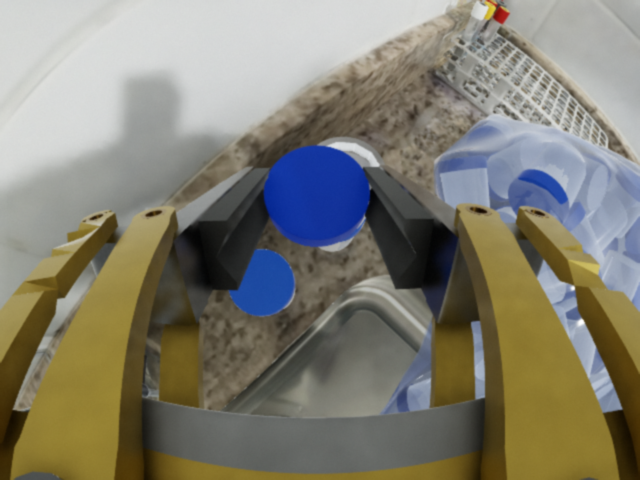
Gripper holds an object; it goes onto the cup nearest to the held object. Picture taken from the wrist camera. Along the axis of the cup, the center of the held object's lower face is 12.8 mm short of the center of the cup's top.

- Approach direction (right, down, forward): [-0.01, 0.25, 0.97]
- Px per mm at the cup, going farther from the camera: 1.7
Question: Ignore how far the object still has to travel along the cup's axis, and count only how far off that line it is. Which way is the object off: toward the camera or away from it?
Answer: Toward the camera, 22.3 mm.
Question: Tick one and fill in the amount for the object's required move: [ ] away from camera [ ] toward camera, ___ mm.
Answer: Away from camera, 22.3 mm
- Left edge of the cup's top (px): [308, 168]
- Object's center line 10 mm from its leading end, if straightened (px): [316, 189]
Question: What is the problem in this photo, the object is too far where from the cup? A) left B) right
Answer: A
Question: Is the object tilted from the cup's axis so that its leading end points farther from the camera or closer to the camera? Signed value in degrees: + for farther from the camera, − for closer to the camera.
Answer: -2
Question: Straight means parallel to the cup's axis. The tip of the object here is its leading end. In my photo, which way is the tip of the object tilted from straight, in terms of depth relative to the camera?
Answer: Toward the camera
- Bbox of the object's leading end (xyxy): [267, 157, 366, 246]
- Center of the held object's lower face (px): [316, 198]
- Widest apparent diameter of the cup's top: 74 px
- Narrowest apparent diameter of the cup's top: 64 px
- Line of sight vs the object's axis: 25 degrees
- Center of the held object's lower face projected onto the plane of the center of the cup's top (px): [316, 208]
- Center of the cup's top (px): [345, 172]
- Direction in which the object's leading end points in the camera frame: [-0.01, 0.29, 0.96]
